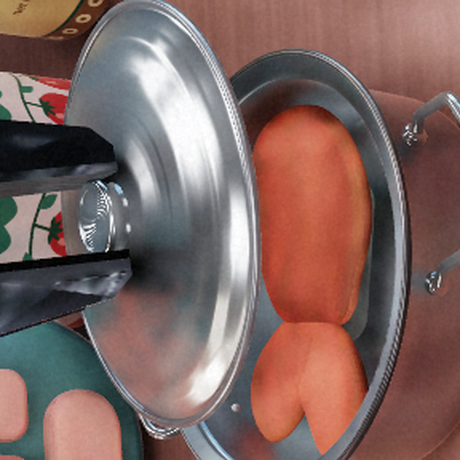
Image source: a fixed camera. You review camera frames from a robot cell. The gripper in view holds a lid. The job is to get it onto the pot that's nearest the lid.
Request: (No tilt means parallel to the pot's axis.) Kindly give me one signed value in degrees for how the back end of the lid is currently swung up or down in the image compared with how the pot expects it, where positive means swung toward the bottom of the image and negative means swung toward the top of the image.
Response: +10°
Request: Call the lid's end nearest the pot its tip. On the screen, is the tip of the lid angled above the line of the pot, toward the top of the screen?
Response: Yes
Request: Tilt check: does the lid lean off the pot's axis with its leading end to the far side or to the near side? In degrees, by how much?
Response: near side, 5 degrees
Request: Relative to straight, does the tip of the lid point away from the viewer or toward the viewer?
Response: toward
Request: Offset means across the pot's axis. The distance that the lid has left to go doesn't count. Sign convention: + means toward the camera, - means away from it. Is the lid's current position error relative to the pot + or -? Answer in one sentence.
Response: The error is -.
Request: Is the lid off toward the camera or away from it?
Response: away
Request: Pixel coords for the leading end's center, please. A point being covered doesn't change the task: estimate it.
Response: (164, 212)
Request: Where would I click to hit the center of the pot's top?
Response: (272, 274)
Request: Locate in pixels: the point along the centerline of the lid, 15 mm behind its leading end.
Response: (102, 218)
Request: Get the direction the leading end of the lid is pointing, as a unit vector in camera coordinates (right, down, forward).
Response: [0.88, -0.09, 0.47]
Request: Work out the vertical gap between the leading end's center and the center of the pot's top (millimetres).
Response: 18.6 mm
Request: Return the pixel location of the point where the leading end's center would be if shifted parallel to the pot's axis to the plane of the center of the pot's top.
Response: (235, 219)
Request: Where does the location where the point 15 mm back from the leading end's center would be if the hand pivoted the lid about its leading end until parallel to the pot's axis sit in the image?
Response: (105, 206)
